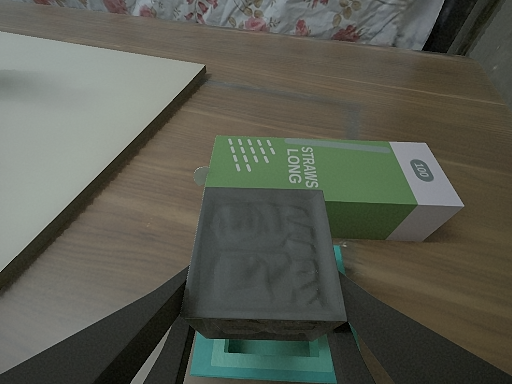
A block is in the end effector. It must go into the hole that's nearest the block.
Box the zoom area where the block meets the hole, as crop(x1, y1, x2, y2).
crop(160, 174, 370, 384)
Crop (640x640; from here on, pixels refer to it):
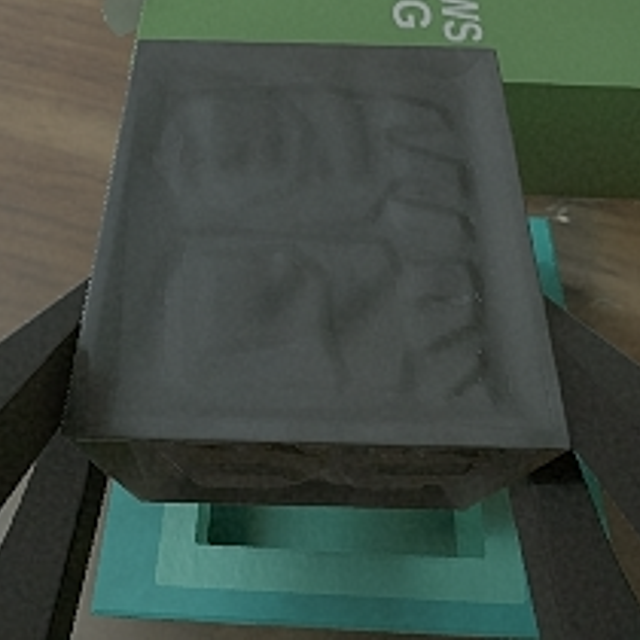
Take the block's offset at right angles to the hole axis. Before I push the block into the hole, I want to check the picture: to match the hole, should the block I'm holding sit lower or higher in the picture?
lower
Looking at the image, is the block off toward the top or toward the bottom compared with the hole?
It's off toward the top of the image.
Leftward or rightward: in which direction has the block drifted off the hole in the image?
Leftward
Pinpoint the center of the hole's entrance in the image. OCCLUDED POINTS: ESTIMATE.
[339, 395]
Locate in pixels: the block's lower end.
[304, 336]
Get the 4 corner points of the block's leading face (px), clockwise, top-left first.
[176, 200], [435, 206], [468, 511], [137, 502]
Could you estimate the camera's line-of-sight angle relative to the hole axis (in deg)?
14 degrees
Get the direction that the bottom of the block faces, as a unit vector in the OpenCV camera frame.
[-0.01, 0.61, 0.79]
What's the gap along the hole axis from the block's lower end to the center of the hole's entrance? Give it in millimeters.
Can't tell exactly from nearly end-on: probably 10 to 28 mm. A side view would settle it.
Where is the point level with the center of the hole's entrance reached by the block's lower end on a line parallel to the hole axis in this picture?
[301, 375]
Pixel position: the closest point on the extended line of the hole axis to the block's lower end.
[349, 358]
